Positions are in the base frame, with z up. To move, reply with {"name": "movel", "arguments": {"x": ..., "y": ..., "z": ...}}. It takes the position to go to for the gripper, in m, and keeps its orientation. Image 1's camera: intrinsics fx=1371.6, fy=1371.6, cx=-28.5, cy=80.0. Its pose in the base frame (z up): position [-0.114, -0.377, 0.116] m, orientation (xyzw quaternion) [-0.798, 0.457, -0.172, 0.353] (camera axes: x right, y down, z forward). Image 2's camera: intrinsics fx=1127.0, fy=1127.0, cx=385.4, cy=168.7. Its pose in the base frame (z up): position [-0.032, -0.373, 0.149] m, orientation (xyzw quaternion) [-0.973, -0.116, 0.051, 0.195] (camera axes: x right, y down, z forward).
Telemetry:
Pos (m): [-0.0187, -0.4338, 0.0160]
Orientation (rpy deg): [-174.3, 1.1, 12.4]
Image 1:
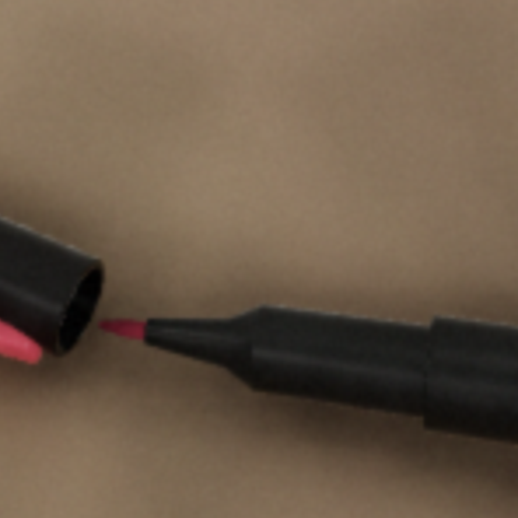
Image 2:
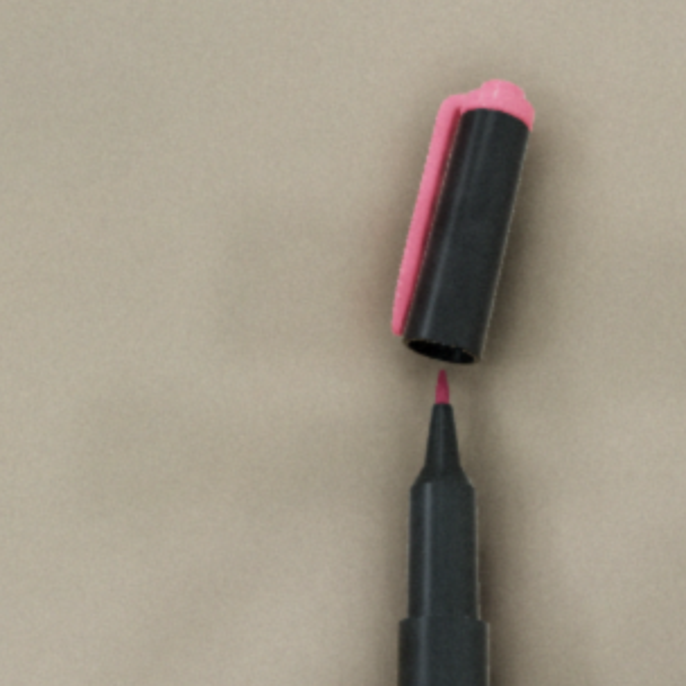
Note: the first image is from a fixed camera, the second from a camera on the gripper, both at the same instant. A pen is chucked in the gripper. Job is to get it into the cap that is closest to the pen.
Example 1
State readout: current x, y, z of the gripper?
[-0.0187, -0.4338, 0.0160]

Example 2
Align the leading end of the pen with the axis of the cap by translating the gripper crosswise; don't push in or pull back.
{"name": "movel", "arguments": {"x": -0.0193, "y": -0.4338, "z": 0.0180}}

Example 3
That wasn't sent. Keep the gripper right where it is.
{"name": "movel", "arguments": {"x": -0.0187, "y": -0.4338, "z": 0.0160}}
